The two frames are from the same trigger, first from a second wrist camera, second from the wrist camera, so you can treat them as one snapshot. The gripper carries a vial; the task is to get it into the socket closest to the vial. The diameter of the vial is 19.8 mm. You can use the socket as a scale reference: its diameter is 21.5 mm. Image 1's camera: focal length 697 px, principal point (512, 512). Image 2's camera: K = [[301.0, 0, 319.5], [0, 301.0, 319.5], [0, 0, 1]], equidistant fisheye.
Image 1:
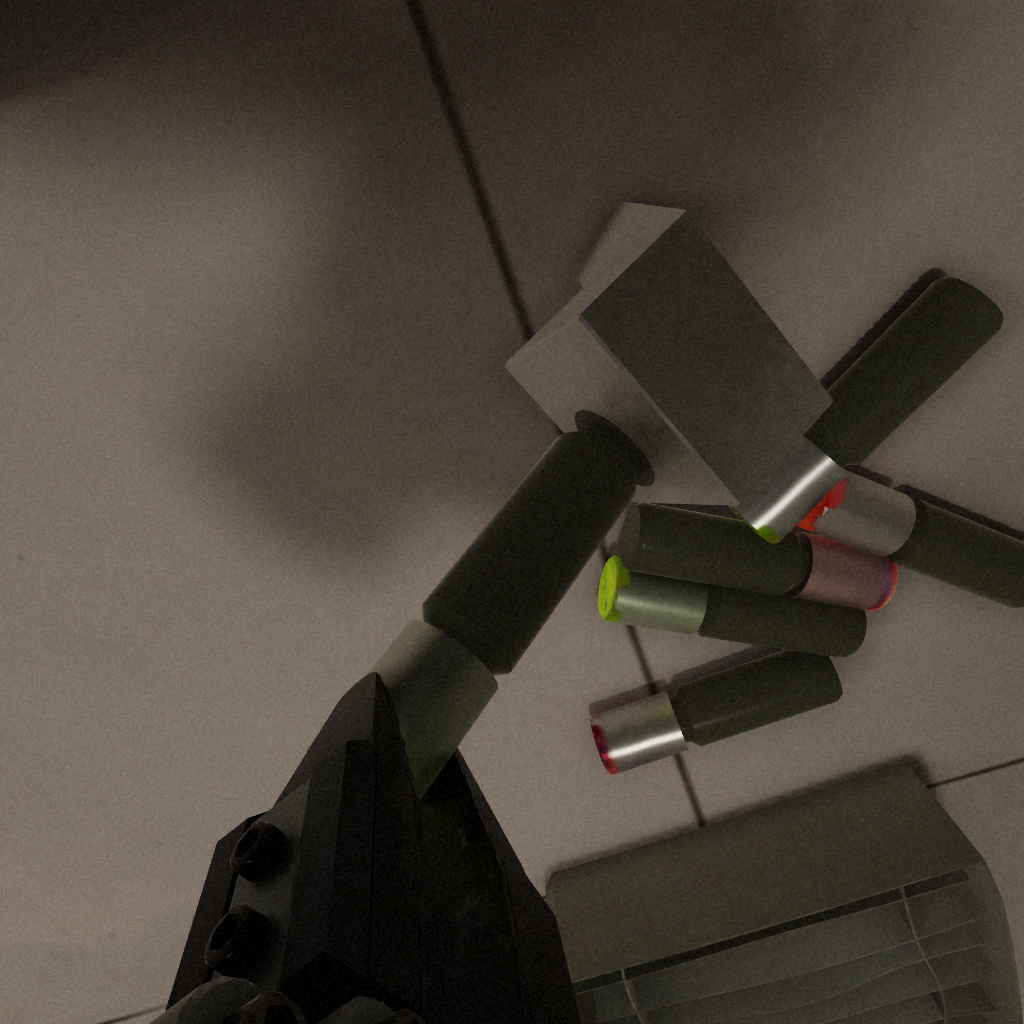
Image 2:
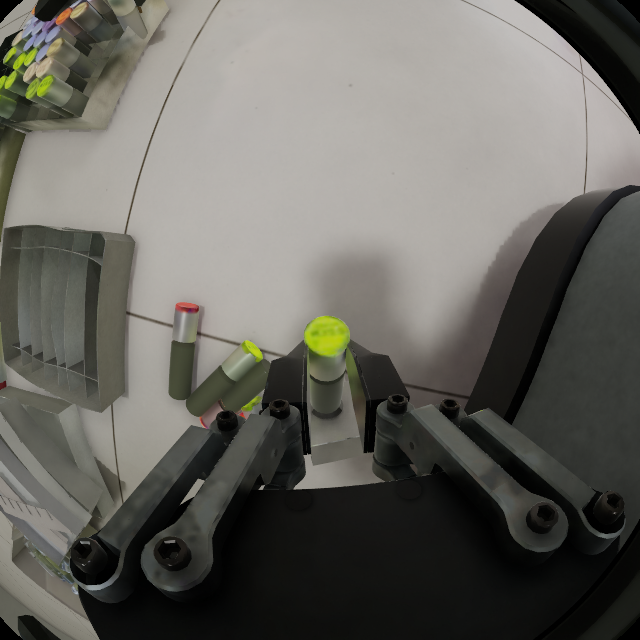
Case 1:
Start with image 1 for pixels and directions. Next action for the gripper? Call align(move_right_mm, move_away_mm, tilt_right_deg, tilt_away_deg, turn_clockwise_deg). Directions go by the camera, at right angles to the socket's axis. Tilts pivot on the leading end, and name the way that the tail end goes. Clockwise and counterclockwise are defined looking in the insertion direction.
align(0.4, -1.6, -6, 16, 0)

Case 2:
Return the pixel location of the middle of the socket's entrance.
(613, 449)

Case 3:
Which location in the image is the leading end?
(598, 462)

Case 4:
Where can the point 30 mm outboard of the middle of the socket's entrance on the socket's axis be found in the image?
(514, 552)

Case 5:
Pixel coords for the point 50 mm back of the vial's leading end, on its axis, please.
(455, 652)

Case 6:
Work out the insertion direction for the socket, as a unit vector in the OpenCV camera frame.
[0.69, -0.70, 0.18]

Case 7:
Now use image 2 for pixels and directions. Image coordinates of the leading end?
(325, 400)

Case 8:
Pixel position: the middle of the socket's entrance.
(326, 405)

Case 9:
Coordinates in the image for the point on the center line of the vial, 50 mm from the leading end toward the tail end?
(326, 364)

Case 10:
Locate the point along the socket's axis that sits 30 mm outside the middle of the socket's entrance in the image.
(325, 374)

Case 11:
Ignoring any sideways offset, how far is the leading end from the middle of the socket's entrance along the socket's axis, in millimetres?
3.9 mm

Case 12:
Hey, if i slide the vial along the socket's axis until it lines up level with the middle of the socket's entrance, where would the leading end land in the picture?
(325, 403)

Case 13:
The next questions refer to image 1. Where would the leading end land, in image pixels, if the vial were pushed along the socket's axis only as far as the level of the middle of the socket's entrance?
(610, 449)

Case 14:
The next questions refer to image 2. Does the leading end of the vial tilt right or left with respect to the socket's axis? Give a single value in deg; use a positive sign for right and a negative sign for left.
-1
